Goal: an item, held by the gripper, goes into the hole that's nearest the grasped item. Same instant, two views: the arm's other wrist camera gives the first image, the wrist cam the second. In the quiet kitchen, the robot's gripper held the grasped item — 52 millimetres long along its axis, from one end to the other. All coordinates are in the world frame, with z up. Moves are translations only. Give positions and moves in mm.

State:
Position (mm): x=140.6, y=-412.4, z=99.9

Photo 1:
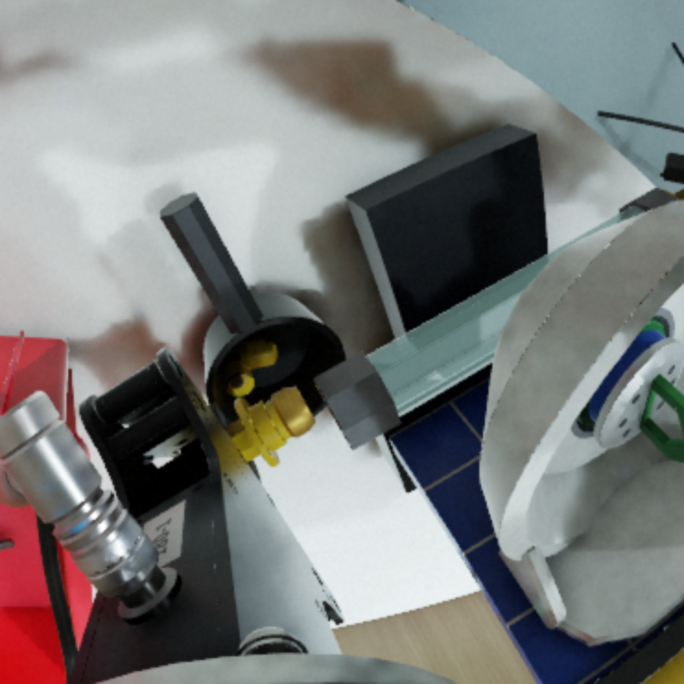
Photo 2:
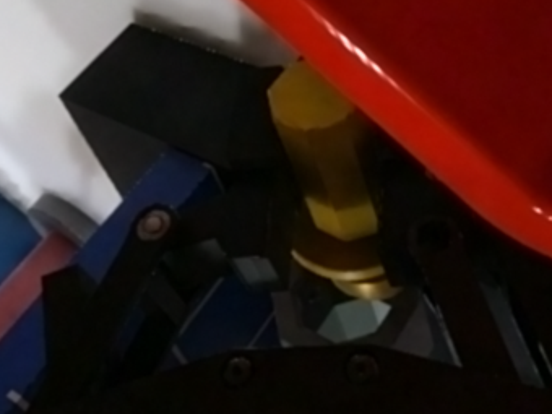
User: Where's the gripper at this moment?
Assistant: x=140.6, y=-412.4, z=99.9
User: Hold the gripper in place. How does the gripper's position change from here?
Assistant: x=0.0, y=0.0, z=0.0
